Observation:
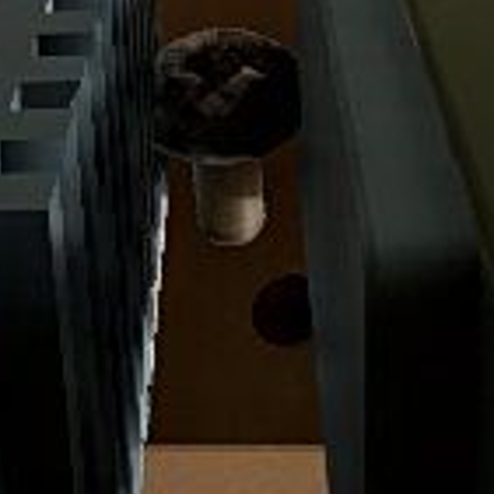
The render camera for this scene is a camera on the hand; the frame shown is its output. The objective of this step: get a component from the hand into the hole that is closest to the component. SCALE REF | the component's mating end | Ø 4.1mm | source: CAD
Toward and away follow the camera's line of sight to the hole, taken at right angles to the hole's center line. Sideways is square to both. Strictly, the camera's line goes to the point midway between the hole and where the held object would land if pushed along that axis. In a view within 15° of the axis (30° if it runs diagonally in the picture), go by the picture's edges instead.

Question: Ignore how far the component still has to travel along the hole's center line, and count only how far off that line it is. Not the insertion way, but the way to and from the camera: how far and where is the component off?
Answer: 2 mm too close to the camera
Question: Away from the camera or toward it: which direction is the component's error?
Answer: Toward the camera.
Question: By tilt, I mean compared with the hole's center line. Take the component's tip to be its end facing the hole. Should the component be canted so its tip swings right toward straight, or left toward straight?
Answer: Right
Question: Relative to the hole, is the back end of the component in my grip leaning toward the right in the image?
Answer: Yes
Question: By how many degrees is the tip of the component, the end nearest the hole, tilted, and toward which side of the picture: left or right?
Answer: 16° to the left
